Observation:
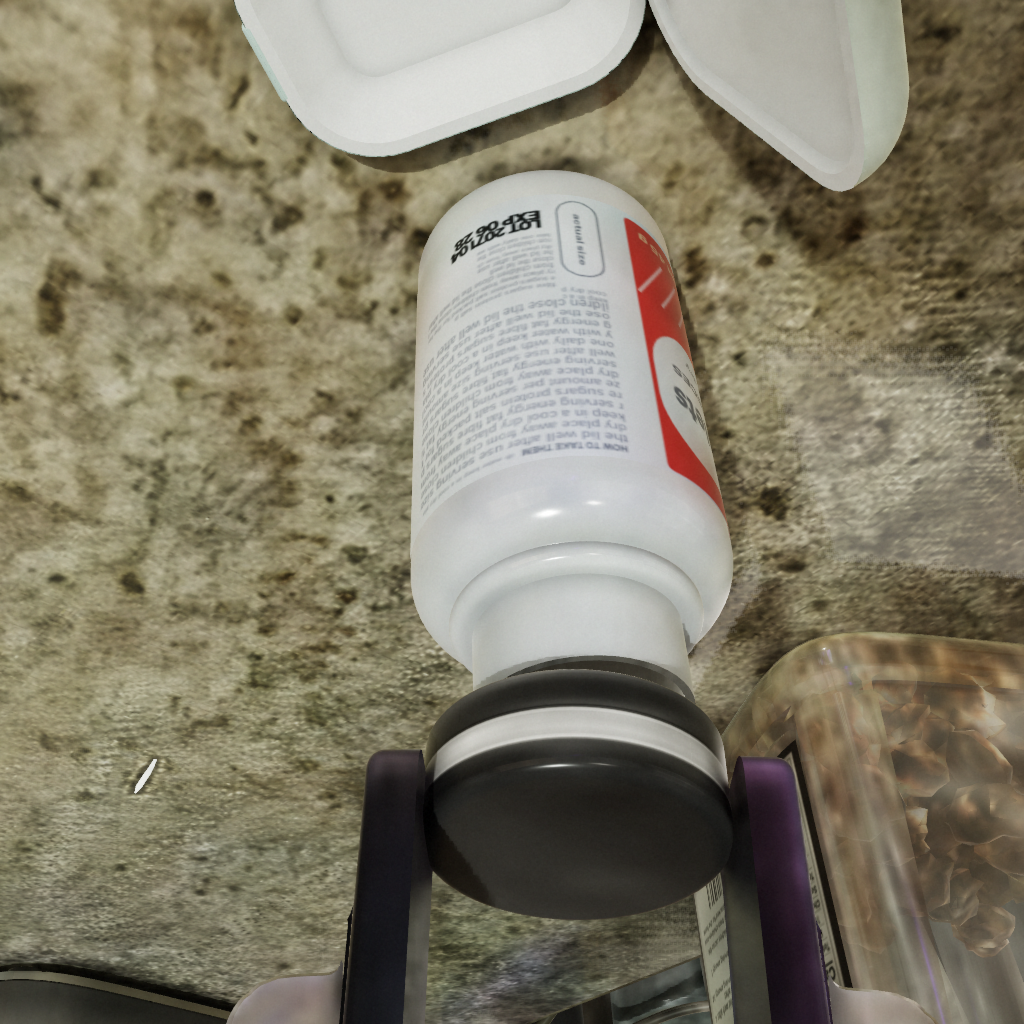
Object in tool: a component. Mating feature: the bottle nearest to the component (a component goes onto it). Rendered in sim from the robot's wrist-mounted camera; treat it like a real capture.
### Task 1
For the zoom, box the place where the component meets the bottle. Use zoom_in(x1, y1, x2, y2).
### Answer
zoom_in(270, 460, 810, 1000)
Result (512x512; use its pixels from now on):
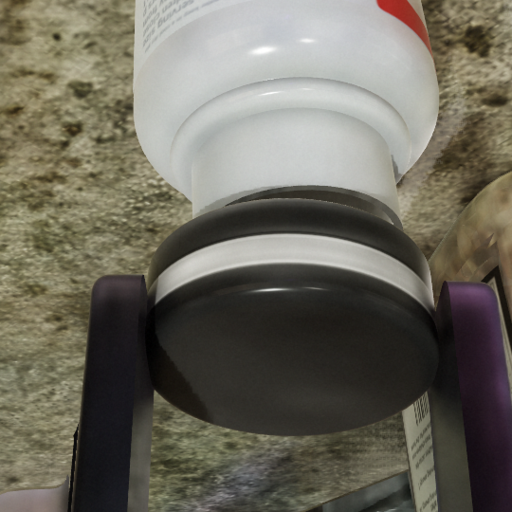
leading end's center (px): (288, 280)
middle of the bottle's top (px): (297, 244)
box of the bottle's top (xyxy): [194, 186, 403, 295]
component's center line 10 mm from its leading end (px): (288, 344)
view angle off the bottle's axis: 59.3°
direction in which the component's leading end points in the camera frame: [0.03, -0.71, 0.70]
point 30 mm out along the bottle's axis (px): (316, 443)
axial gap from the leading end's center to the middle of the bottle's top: 8.1 mm
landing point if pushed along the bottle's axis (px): (284, 231)
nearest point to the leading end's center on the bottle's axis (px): (302, 293)
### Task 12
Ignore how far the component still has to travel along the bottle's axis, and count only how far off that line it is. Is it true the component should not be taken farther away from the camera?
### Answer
No
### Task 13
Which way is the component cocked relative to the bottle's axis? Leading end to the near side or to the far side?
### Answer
far side
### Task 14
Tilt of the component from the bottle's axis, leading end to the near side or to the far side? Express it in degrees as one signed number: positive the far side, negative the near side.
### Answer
3.7
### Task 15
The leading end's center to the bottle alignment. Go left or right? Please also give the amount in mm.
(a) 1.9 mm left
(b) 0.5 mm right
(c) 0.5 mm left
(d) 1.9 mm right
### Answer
d
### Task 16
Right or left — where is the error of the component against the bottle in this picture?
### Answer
Left
